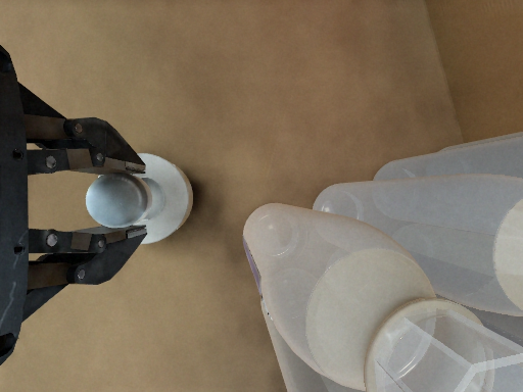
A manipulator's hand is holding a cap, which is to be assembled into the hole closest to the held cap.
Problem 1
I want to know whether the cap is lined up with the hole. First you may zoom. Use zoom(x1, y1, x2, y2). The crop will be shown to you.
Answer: zoom(50, 130, 180, 260)
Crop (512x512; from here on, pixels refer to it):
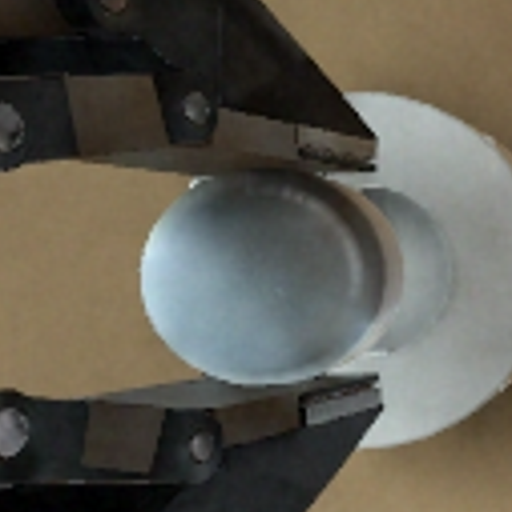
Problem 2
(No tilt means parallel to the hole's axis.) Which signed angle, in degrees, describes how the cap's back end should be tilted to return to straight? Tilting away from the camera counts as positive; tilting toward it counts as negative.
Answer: +7°
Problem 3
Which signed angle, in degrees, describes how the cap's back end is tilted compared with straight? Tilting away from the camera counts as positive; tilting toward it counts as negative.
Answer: -7°
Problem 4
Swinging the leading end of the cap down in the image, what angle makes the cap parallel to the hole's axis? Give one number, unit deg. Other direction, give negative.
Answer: 0
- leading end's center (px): [295, 274]
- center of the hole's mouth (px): [361, 270]
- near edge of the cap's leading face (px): [405, 266]
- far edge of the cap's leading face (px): [179, 283]
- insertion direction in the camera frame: [-0.14, -0.01, 0.99]
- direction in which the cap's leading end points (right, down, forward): [-0.25, 0.00, 0.97]
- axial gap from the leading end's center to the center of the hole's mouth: 34.9 mm
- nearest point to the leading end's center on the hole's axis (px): [290, 276]
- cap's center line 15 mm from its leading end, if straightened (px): [255, 277]
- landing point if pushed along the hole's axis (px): [365, 269]
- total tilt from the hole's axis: 7 degrees
